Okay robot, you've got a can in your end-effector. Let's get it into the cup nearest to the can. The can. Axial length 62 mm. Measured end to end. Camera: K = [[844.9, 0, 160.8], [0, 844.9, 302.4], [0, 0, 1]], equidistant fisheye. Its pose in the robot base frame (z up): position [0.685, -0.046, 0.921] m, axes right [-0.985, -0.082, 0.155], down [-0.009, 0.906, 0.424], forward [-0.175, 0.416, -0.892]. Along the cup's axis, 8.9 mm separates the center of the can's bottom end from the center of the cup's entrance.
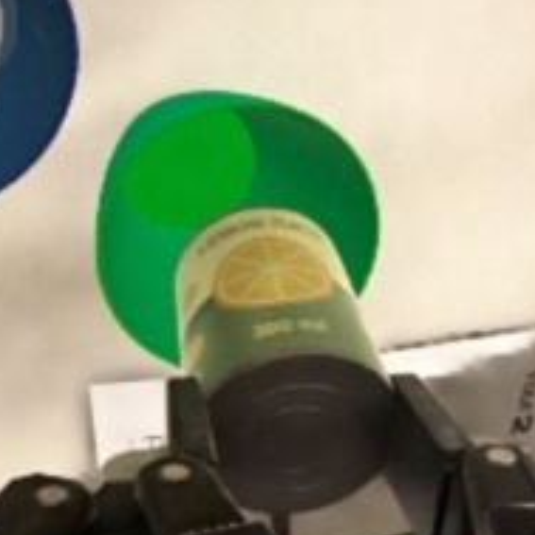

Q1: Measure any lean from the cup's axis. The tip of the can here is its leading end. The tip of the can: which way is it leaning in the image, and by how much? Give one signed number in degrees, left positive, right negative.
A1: -7.0°

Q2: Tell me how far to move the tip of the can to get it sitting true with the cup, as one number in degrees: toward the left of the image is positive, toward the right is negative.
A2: 7.0°
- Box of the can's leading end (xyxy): [175, 204, 338, 344]

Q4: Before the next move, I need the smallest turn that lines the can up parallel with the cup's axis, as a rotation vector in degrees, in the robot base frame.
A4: [8, -6, 0]

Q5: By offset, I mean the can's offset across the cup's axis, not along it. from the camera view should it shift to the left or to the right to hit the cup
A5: to the left

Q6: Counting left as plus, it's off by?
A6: -2 mm

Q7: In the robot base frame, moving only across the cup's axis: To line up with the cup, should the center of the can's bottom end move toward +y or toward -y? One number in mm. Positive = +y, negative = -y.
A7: -5
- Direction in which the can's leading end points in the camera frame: [-0.03, -0.54, 0.84]
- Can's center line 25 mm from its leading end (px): (271, 334)
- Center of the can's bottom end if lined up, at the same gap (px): (252, 259)
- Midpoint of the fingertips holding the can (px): (288, 415)

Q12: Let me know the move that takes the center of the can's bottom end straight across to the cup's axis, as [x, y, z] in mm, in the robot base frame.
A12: [2.1, -5.1, 0.0]
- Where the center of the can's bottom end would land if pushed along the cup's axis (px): (249, 264)

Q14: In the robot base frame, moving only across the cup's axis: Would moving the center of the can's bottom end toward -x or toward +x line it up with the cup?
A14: +x
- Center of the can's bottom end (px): (257, 278)
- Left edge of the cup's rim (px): (100, 255)
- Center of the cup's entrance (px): (243, 246)

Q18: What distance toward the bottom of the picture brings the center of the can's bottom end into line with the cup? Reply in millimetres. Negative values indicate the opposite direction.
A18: -5

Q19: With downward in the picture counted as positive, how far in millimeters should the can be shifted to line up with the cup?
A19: -5 mm

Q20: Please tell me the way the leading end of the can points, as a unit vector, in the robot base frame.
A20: [-0.11, -0.14, -0.98]

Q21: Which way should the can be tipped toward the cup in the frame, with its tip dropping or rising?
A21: dropping

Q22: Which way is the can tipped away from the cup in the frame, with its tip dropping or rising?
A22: rising
